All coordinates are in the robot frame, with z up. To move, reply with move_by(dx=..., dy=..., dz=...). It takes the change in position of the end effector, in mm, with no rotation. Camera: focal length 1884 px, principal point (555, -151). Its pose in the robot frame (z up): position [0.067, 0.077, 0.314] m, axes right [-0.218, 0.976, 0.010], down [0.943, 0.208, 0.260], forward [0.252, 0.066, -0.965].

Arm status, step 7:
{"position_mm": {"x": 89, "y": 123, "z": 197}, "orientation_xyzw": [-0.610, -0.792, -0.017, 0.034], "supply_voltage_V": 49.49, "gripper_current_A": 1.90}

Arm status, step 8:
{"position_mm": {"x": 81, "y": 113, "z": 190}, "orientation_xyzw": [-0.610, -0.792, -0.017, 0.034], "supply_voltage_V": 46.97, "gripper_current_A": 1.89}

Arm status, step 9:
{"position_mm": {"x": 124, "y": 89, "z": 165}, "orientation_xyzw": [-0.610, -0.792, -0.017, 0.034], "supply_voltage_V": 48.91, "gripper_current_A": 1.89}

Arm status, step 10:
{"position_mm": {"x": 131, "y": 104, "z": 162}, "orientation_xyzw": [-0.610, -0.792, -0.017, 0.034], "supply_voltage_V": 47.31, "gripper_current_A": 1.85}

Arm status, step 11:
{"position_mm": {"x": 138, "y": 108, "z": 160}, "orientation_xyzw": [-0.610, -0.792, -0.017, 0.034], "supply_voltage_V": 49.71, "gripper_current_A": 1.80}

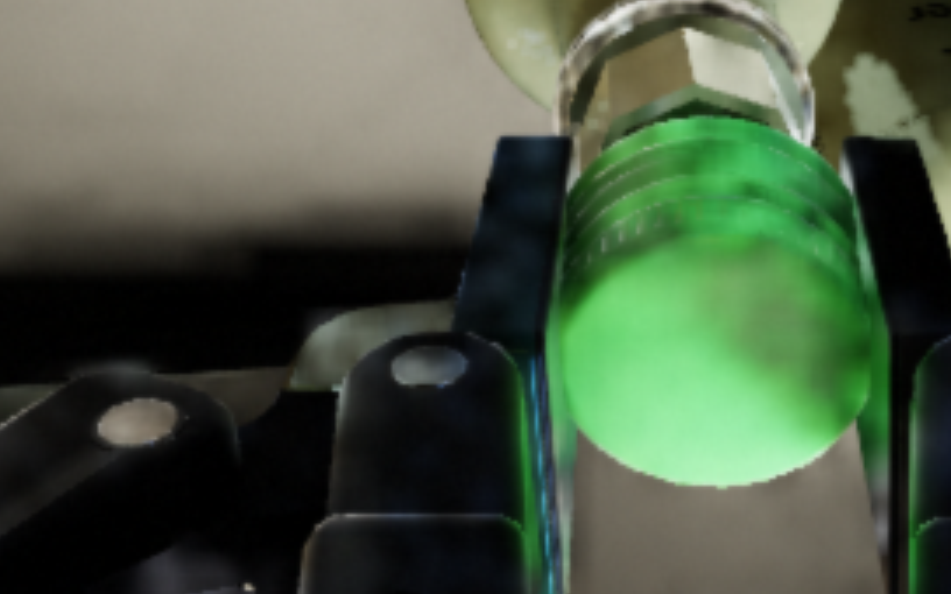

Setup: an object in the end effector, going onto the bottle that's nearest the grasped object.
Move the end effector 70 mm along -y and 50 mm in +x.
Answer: move_by(dx=50, dy=-70, dz=0)

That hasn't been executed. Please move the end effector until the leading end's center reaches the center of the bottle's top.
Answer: move_by(dx=-1, dy=0, dz=-7)

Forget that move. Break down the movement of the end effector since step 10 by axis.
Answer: {"x": 7, "y": 4, "z": -2}
